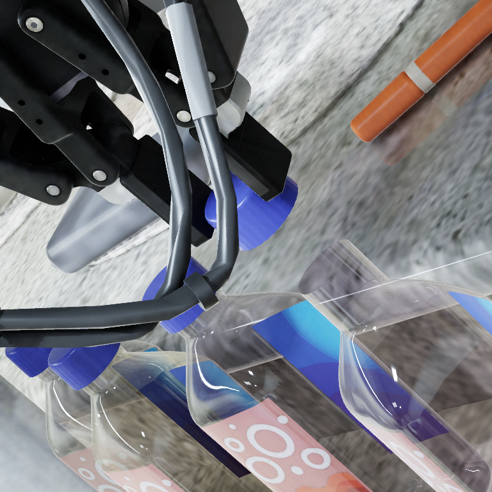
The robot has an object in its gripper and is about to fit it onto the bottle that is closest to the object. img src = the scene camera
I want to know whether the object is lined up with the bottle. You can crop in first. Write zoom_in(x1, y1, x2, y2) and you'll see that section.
zoom_in(200, 140, 410, 350)
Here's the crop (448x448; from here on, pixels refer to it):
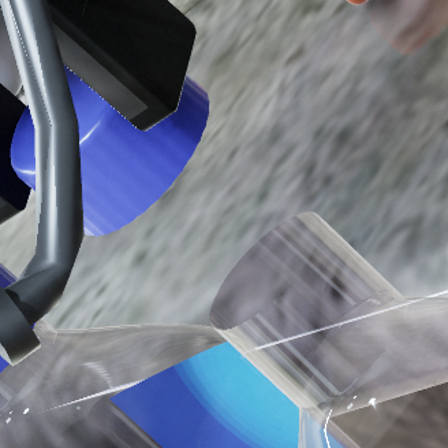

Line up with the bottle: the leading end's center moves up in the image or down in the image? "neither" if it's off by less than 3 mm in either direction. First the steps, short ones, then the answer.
Leading end at (142,159), bottle at (265,270)
Gap along the axis ≈ 29.1 mm
Pushed straight on, it lands at (262,273)
Its miss has a component of 4.3 px down in the image
Scale that way ≈ 6.01 px/mm
Offset = 4.3 / 6.01 = 0.7 mm
=> neither

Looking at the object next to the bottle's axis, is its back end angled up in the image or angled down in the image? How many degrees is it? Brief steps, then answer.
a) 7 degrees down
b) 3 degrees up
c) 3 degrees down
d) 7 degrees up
Leading end at (142,159)
10 mm back along its center line: (99,123)
If it were straight, that would be at (99,119)
The difference has a component of 3.4 px down in the image
At about 6.13 px/mm, that's 3.4 / 6.13 = 0.6 mm
Its back end leans asin(0.6 / 10) = 3° that way, so its leading end points up in the image
=> c

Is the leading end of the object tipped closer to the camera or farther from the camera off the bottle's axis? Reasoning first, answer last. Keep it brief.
If it were straight, the object would be seen about 72° from end-on
It's seen about 66° from end-on
Its back end leans 72 - 66 = 6° closer to the camera, so its leading end points farther from the camera
=> farther

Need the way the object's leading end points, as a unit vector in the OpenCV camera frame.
[0.71, 0.58, 0.40]

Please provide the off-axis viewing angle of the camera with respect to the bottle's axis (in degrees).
70
